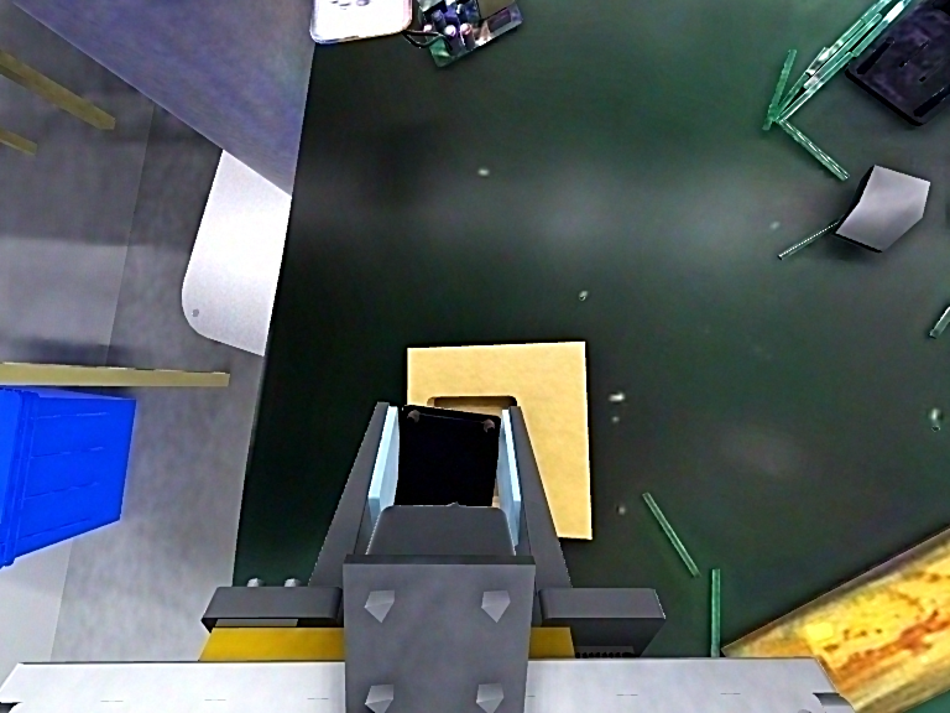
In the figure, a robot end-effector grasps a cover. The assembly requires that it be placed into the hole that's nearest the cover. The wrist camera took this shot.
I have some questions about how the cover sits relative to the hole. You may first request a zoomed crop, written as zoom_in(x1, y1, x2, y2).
zoom_in(380, 290, 610, 520)
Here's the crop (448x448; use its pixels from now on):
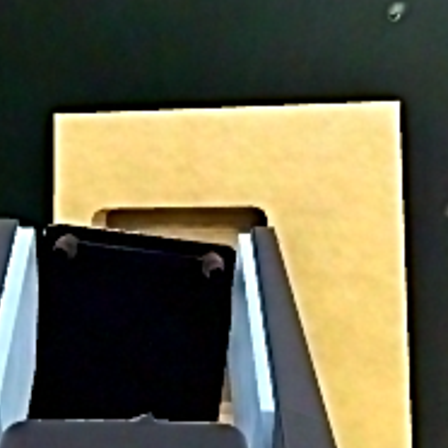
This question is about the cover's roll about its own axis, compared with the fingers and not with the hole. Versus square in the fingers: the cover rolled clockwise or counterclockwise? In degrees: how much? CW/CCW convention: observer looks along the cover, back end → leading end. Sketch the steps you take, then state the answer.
Across its leading end, its midline runs from (28, 329) to (226, 355)
Square in the fingers, that would run from (27, 339) to (227, 344)
So it's rolled about 6° clockwise
Answer: 6° clockwise
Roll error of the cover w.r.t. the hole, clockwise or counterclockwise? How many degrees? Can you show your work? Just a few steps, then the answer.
Across its leading end, its midline runs from (28, 329) to (226, 355)
Matched to the hole, that would run from (27, 345) to (227, 339)
So it's rolled about 9° clockwise
Answer: 9° clockwise
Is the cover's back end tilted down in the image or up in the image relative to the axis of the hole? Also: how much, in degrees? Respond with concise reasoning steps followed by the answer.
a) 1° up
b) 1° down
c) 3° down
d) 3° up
Leading end at (128, 342)
10 mm back along its center line: (126, 355)
If it were straight, that would be at (112, 352)
The difference has a component of 3.3 px down in the image
At about 5.46 px/mm, that's 3.3 / 5.46 = 0.6 mm
Its back end leans asin(0.6 / 10) = 3° that way, so its leading end points up in the image
Answer: c
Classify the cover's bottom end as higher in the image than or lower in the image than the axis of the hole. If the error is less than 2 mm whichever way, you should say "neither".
lower
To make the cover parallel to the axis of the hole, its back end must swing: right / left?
left
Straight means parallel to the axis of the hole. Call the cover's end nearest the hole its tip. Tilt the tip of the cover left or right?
Right
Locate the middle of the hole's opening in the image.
(178, 308)
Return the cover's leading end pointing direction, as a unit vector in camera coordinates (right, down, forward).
[-0.04, 0.02, 1.00]
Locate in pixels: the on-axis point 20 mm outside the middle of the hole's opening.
(155, 322)
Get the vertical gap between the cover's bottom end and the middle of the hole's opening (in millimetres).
26.1
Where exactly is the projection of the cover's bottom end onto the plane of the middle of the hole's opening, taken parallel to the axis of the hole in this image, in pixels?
(161, 321)
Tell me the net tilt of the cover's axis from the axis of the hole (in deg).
15
